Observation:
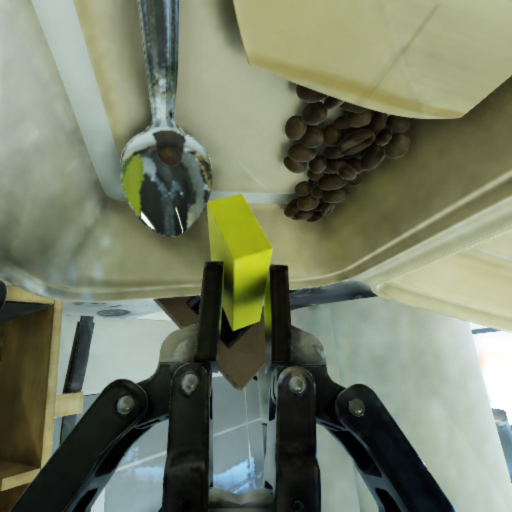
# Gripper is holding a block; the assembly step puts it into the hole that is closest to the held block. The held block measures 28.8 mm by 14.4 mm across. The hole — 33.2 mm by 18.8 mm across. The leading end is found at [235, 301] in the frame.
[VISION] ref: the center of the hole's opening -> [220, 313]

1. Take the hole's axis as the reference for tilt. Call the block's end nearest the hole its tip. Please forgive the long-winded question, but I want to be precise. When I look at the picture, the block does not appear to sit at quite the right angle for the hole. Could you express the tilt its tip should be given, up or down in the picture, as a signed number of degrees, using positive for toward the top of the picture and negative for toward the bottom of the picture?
+17°
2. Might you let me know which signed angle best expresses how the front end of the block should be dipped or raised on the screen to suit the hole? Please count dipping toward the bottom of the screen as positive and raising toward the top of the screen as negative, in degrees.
-17°
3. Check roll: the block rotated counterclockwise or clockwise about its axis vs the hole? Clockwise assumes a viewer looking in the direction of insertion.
Clockwise
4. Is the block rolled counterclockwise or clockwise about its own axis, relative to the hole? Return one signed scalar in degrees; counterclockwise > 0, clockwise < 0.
-24
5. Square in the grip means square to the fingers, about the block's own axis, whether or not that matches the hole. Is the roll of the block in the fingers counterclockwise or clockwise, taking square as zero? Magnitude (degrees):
23° counterclockwise
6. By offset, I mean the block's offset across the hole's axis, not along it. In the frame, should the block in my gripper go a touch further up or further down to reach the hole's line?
down
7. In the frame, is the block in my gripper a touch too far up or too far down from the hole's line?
up
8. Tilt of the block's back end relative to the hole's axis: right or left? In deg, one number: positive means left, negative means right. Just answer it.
7
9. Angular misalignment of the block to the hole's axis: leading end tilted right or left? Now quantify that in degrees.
7° right
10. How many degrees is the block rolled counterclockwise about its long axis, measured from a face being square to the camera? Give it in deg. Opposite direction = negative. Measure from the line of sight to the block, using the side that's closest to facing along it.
23
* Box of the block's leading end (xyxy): [212, 274, 260, 331]
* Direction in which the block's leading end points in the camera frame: [-0.07, 0.58, 0.81]
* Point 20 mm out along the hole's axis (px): [223, 307]
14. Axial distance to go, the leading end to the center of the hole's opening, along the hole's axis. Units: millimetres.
Can't tell exactly from nearly end-on: about 15 to 35 mm. A side view would help.
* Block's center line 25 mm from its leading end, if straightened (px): [243, 290]
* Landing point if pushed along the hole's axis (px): [228, 311]
